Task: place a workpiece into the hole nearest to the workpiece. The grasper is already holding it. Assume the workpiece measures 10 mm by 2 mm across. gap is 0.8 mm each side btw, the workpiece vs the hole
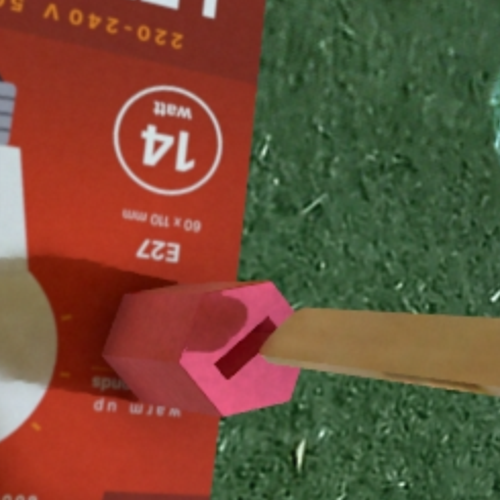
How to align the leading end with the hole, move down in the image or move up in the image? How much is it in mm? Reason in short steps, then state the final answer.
Leading end at (279, 335), hole at (247, 348)
Gap along the axis ≈ 7.5 mm
Pushed straight in, it lands at (260, 334)
Its miss has a component of 14.7 px up in the image
Scale that way ≈ 6.35 px/mm
Offset = 14.7 / 6.35 = 2.3 mm
Answer: Down, 2.3 mm

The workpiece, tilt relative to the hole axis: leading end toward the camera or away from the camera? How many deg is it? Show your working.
If it were straight, the workpiece would be seen about 23° from end-on
It's seen about 22° from end-on
Its rear end leans 23 - 22 = 1° toward the camera, so its leading end points away from the camera
Answer: Away, 1°

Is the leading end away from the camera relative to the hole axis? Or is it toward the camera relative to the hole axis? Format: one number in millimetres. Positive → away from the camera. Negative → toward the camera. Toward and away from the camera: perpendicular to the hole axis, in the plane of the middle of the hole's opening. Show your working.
Leading end at (279, 335), hole at (247, 348)
Gap along the axis ≈ 7.5 mm
Pushed straight in, it lands at (260, 334)
Its miss has a component of 11.4 px away from the camera
Scale that way ≈ 6.0 px/mm
Offset = 11.4 / 6.0 = 1.9 mm
Answer: 1.9

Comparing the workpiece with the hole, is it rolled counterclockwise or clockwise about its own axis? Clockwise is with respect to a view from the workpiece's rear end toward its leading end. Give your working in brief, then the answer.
Across its leading end, its midline runs from (260, 355) to (298, 314)
Matched to the hole, that would run from (258, 353) to (300, 316)
So it's rolled about 6° counterclockwise
Answer: Counterclockwise

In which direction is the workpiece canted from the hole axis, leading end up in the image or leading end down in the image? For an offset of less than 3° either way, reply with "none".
none
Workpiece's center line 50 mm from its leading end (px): (432, 349)
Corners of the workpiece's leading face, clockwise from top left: (294, 310), (302, 319), (264, 360), (255, 351)
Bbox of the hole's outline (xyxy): [213, 315, 281, 381]
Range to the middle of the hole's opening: 22.8 cm
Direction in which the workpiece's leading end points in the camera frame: [-0.57, 0.05, 0.82]
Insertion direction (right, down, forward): [-0.58, 0.07, 0.81]
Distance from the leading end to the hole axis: 3.0 mm
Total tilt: 1°
